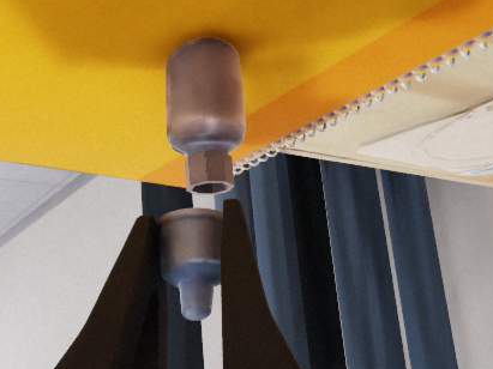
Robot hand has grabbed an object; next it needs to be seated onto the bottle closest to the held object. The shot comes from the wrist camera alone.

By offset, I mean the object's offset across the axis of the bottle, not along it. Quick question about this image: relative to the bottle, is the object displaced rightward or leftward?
It's displaced leftward.

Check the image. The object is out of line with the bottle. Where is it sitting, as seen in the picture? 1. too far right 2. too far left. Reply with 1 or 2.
2

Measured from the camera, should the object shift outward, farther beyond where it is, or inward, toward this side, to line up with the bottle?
Outward

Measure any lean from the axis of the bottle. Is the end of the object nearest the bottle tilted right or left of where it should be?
right

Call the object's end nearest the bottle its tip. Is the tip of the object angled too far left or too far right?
Too far right

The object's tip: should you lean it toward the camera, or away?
toward
